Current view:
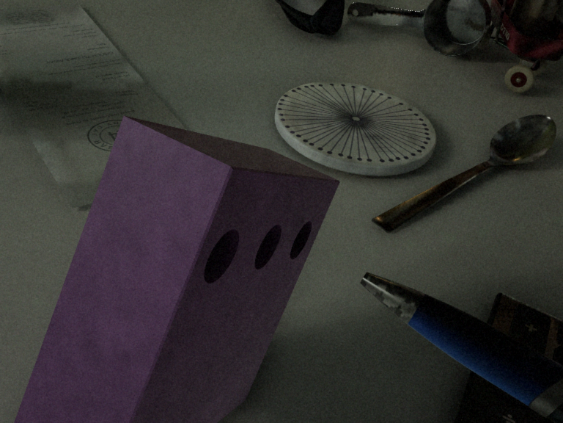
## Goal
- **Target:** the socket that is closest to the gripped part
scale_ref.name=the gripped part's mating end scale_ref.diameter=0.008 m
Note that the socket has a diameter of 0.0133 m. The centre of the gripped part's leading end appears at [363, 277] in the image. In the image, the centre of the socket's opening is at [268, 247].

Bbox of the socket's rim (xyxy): [254, 224, 281, 269]
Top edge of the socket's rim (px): [279, 224]
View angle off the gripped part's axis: 85 degrees
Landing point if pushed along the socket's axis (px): [270, 230]

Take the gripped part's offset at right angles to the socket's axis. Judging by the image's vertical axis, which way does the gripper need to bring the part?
Down

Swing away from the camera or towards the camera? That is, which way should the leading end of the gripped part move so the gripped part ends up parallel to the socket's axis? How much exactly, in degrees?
Away, 4 degrees

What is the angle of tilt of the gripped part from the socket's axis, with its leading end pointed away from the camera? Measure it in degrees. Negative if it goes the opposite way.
-4

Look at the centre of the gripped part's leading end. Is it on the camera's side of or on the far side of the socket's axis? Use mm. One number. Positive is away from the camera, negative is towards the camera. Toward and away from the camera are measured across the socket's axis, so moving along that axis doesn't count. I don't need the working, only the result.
-5

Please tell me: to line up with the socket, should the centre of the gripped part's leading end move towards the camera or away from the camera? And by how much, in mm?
Away, 5 mm
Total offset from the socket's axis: 6 mm
